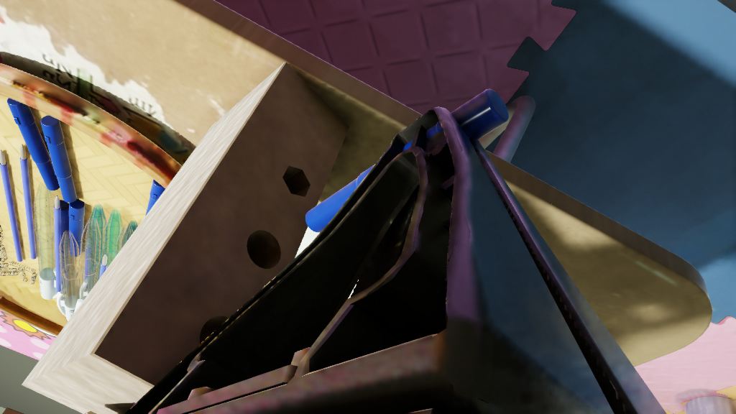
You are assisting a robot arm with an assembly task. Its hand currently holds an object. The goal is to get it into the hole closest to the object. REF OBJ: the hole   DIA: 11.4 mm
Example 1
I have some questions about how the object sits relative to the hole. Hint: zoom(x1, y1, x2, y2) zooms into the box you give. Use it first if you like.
zoom(190, 150, 370, 330)
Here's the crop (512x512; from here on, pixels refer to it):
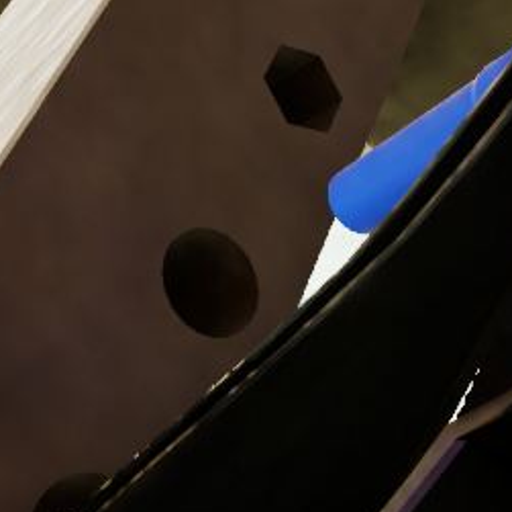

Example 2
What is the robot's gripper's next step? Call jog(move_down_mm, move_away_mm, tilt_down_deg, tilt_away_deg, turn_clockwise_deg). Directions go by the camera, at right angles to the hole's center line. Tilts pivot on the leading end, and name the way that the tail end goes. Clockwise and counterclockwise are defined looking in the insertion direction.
jog(0.5, -1.6, 4, 0, 0)

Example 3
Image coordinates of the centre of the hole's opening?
x=211, y=282

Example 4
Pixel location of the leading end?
x=354, y=204

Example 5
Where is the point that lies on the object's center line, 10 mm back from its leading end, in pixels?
x=423, y=159

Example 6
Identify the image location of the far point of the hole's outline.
x=251, y=262

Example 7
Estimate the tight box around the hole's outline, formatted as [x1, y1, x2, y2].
[162, 228, 258, 337]

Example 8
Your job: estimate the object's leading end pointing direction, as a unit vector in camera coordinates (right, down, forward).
[-0.68, 0.41, 0.61]

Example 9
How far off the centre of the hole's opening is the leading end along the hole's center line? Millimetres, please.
21 mm

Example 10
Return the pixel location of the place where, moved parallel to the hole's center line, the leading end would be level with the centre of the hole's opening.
x=220, y=272

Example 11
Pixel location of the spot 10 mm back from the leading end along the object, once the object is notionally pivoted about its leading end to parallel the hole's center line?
x=427, y=166
